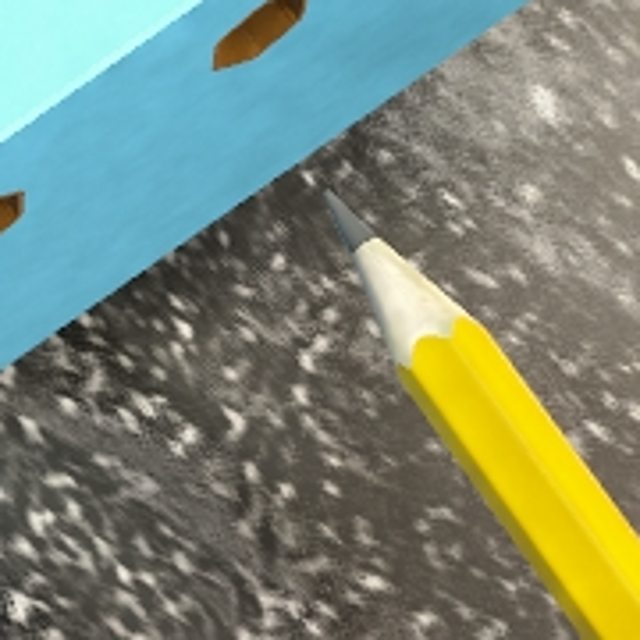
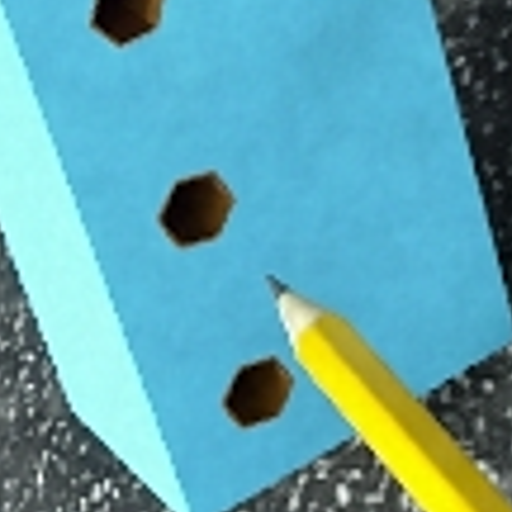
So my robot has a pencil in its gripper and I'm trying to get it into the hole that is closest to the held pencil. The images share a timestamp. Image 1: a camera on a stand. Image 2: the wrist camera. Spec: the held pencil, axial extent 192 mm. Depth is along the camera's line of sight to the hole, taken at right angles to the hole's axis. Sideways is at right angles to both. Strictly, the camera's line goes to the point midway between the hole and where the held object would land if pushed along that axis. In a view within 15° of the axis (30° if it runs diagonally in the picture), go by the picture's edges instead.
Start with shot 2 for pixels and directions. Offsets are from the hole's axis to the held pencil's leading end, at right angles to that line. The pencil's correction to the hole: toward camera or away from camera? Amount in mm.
Toward camera, 3.6 mm.
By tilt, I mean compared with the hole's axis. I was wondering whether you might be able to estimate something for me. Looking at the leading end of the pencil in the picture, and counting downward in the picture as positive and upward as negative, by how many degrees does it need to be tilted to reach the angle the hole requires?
+6°
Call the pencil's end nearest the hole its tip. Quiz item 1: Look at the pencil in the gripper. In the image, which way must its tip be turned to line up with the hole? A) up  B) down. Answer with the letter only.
B
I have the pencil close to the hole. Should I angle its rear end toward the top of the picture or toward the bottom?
Top
